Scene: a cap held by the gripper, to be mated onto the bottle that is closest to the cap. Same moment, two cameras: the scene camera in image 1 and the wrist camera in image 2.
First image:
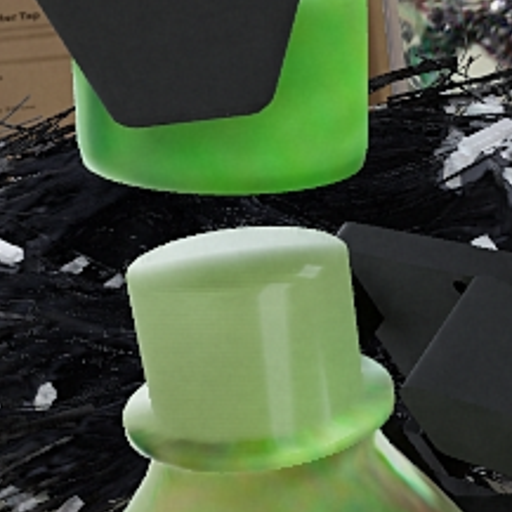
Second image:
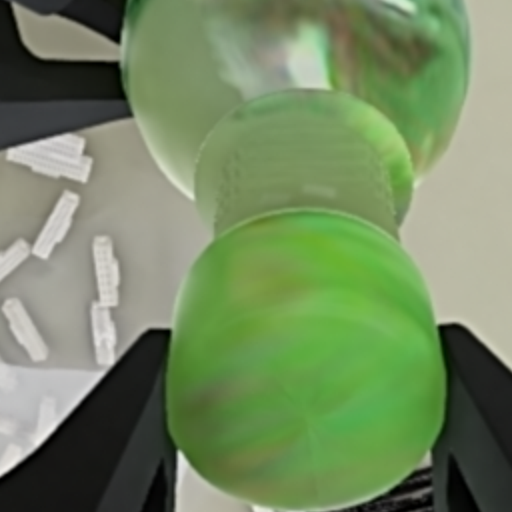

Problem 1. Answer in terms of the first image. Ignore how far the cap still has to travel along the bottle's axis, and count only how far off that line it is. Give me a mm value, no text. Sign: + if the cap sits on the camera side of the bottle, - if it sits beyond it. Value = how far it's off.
-0.6
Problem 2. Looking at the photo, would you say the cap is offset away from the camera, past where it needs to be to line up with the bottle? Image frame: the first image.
Yes
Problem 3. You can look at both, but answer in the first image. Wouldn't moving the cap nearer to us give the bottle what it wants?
Yes
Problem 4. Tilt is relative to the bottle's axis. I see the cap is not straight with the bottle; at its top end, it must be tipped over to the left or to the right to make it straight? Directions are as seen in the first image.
It must be tipped to the left.
